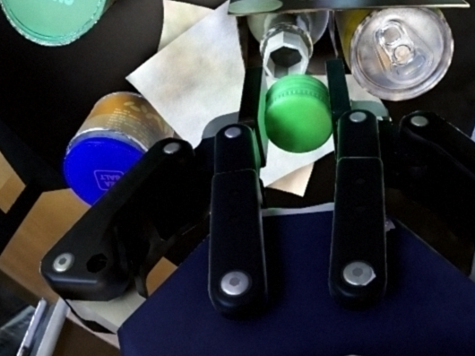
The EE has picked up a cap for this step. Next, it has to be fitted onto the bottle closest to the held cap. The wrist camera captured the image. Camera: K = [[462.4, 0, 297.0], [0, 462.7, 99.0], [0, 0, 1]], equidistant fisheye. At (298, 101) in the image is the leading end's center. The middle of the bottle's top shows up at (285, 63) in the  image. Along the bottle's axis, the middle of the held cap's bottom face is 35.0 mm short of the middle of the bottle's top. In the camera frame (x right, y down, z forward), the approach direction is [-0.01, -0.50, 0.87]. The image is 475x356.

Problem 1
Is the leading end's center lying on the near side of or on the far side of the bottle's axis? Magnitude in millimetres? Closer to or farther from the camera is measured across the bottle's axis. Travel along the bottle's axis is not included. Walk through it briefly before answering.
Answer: Leading end at (298, 101), bottle at (285, 63)
Gap along the axis ≈ 35.0 mm
Pushed straight on, it lands at (297, 63)
Its miss has a component of 0.3 px to the near side
Scale that way ≈ 2.01 px/mm
Offset = 0.3 / 2.01 = 0.1 mm
Final answer: 0.1 mm to the near side

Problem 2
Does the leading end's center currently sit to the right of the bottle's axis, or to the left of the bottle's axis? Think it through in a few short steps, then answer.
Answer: Leading end at (298, 101), bottle at (285, 63)
Gap along the axis ≈ 35.0 mm
Pushed straight on, it lands at (297, 63)
Its miss has a component of 11.9 px right
Scale that way ≈ 2.22 px/mm
Offset = 11.9 / 2.22 = 5.4 mm
Final answer: Right
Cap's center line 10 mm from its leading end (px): (298, 115)
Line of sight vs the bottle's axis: 25°
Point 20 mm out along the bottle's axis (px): (285, 84)
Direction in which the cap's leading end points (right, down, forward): [-0.01, -0.50, 0.87]
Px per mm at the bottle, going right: 2.2
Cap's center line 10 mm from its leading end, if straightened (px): (298, 115)
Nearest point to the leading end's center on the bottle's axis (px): (284, 102)
